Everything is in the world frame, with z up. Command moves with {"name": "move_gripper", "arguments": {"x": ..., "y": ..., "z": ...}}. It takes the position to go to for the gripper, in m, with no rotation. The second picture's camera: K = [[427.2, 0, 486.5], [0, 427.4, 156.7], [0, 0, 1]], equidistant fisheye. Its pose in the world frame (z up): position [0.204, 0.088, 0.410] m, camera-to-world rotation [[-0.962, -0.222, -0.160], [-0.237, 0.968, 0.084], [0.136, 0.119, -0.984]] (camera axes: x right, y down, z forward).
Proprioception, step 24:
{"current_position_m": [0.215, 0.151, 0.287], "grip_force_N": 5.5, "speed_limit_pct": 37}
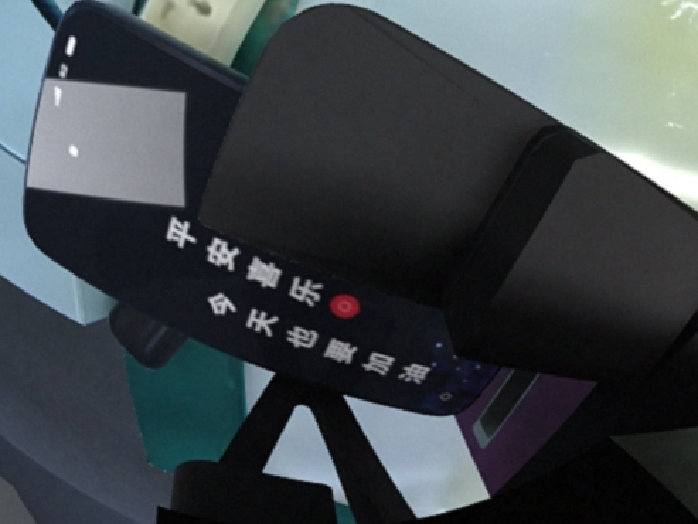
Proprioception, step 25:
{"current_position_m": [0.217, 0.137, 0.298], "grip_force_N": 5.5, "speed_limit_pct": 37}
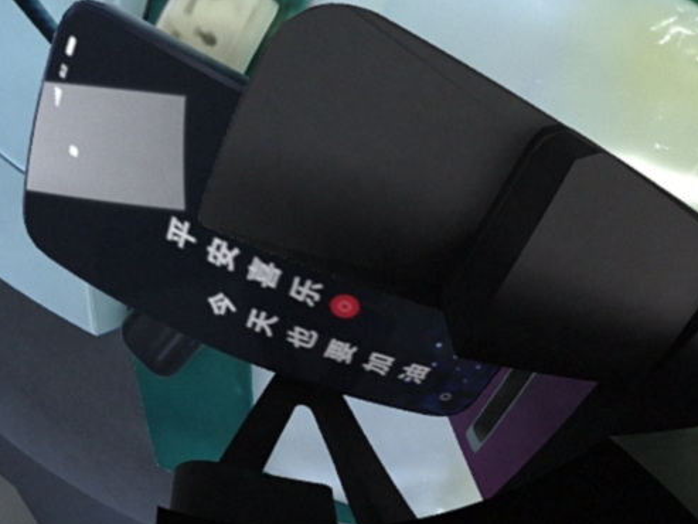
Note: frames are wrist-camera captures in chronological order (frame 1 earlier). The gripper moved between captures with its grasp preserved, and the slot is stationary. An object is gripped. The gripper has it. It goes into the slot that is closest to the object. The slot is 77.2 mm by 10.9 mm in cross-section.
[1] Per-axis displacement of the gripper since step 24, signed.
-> [0.002, -0.014, 0.011]

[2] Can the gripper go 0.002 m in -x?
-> {"name": "move_gripper", "arguments": {"x": 0.215, "y": 0.137, "z": 0.298}}

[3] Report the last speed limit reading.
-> 37%
